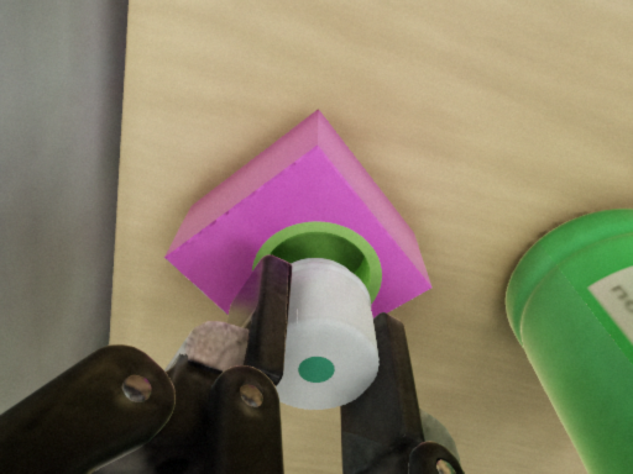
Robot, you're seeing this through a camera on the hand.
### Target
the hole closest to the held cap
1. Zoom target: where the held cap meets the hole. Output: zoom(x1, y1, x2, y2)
zoom(220, 160, 420, 360)
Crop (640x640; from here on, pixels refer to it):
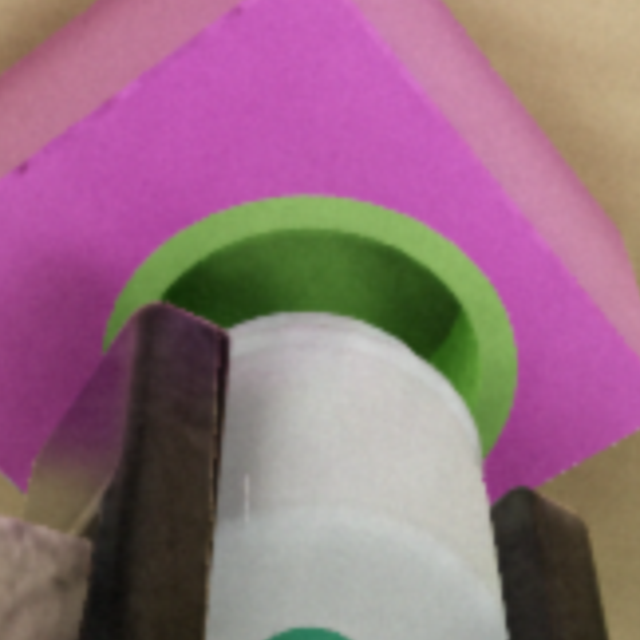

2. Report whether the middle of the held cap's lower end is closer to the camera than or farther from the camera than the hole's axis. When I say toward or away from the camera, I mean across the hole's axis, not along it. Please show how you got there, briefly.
Leading end at [303, 430], hole at [309, 377]
Gap along the axis ≈ 4.9 mm
Pushed straight in, it lands at [303, 398]
Its miss has a component of 20.3 px farther from the camera
Scale that way ≈ 8.87 px/mm
Offset = 20.3 / 8.87 = 2.3 mm
So: farther
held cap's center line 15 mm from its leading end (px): [305, 543]
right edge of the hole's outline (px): [481, 380]
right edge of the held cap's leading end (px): [445, 430]
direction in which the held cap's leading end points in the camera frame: [-0.02, -0.51, 0.86]
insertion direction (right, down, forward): [0.01, -0.51, 0.86]
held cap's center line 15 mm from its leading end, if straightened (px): [300, 542]
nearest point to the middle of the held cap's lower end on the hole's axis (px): [308, 409]
